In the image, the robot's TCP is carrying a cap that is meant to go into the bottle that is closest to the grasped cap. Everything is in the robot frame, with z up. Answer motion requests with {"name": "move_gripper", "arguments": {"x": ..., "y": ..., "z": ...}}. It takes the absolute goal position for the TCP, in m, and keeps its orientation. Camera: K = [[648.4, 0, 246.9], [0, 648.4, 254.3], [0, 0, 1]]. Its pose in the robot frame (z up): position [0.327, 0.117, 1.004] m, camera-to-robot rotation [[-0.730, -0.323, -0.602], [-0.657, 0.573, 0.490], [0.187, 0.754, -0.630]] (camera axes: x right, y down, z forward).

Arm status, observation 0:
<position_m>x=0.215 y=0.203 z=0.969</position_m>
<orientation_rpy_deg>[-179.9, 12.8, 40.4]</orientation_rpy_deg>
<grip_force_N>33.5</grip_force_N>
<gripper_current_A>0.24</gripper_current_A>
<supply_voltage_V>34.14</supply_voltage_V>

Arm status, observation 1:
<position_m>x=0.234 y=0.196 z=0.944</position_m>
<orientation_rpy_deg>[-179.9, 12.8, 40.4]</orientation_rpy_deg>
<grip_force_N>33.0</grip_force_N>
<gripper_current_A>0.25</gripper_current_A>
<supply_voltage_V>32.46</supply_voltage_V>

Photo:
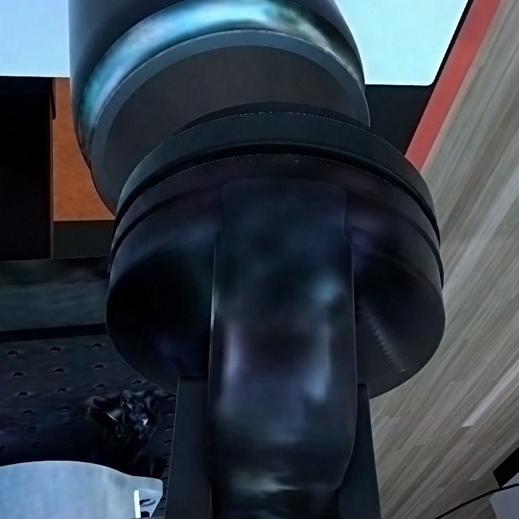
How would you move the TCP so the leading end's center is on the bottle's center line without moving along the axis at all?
{"name": "move_gripper", "arguments": {"x": 0.239, "y": 0.201, "z": 0.944}}

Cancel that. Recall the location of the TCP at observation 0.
x=0.215 y=0.203 z=0.969
